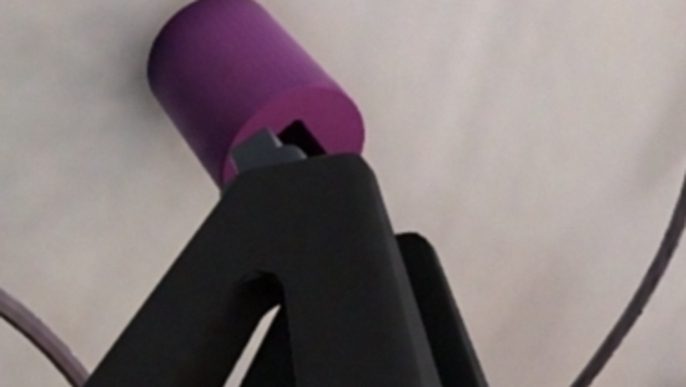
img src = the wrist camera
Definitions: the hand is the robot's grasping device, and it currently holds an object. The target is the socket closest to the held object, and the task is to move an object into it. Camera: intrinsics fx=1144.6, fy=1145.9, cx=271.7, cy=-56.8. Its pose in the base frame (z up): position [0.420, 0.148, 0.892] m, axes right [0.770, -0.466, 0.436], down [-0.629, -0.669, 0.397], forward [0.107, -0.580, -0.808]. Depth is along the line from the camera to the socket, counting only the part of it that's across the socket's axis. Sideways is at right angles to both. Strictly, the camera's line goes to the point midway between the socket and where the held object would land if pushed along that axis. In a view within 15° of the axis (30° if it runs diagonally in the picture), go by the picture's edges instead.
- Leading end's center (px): [264, 159]
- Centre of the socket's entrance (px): [296, 156]
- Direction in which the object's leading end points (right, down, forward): [-0.31, -0.49, 0.81]
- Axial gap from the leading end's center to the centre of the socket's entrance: 6 mm
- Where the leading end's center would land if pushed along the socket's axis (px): [242, 130]
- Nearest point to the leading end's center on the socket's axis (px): [319, 184]
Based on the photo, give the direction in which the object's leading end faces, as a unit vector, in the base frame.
[0.16, 0.00, -0.99]
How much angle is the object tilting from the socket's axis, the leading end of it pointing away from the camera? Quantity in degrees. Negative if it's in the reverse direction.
0
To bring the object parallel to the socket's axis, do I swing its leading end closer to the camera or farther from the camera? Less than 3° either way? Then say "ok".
ok
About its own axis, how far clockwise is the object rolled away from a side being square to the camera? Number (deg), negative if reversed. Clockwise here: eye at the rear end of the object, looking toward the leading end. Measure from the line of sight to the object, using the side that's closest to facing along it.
-12
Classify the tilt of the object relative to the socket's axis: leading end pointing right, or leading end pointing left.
Right
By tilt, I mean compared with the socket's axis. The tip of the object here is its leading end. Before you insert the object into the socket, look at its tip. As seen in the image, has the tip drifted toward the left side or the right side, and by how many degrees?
The right side, 9 degrees
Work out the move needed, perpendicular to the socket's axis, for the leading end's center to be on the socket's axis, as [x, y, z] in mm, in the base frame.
[3.1, -9.1, 0.0]
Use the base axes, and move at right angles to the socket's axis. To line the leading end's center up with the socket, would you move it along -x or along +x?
+x
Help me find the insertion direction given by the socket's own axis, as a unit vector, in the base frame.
[0.00, 0.00, -1.00]
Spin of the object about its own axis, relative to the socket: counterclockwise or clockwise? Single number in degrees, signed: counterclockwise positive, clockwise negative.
1
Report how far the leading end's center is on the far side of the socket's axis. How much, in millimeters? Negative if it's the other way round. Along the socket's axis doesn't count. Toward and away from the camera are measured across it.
-9
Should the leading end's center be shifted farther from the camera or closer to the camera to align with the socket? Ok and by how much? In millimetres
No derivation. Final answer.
9 mm farther
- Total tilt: 9°
